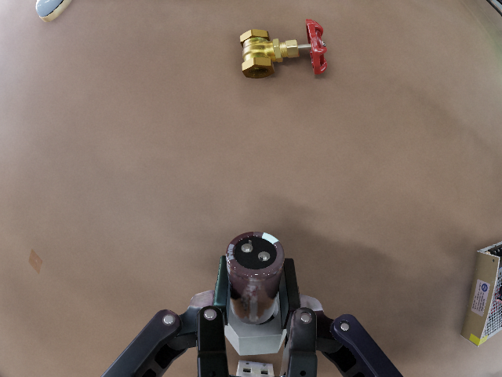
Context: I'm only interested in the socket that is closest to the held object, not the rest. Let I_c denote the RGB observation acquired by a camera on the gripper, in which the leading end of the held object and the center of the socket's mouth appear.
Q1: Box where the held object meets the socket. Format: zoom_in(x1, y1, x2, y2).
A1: zoom_in(180, 187, 370, 377)
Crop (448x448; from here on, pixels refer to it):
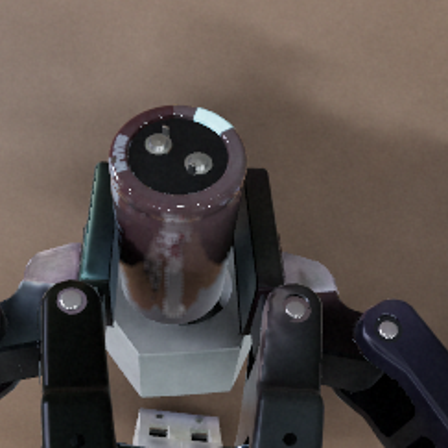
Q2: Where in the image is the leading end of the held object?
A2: [172, 280]
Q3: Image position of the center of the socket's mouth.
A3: [182, 283]
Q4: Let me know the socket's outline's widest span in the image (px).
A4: 100
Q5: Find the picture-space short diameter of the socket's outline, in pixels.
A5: 79
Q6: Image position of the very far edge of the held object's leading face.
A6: [174, 238]
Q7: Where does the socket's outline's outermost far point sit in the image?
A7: [183, 245]
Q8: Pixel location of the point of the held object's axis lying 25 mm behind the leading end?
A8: [174, 238]
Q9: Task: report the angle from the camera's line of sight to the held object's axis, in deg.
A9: 26.3
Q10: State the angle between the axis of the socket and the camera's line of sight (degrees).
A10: 34.4
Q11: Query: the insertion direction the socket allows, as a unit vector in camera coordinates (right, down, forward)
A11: [-0.01, 0.89, 0.46]
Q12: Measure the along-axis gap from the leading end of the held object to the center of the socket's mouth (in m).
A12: 0.0097
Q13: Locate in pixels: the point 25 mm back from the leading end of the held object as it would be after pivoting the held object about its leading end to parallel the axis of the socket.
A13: [174, 226]
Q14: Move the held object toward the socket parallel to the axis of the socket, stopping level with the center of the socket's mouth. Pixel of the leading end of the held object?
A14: [172, 298]
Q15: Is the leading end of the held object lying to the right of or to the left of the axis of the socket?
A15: Left
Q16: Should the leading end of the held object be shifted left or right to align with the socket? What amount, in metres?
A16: 0.0029 m right
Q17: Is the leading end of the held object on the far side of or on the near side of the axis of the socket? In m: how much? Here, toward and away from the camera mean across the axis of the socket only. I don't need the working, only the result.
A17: 0.0057 m to the near side
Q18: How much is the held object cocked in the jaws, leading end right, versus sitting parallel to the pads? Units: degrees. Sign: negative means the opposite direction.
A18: 1.6
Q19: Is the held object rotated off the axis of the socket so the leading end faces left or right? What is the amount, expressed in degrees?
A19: 0.5° left
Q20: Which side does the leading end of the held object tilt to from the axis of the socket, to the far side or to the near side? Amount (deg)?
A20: 8.4° to the far side
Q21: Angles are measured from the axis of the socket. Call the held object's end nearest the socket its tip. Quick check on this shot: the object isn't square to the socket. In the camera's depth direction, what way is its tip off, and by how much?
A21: Away from the camera, 8.4°
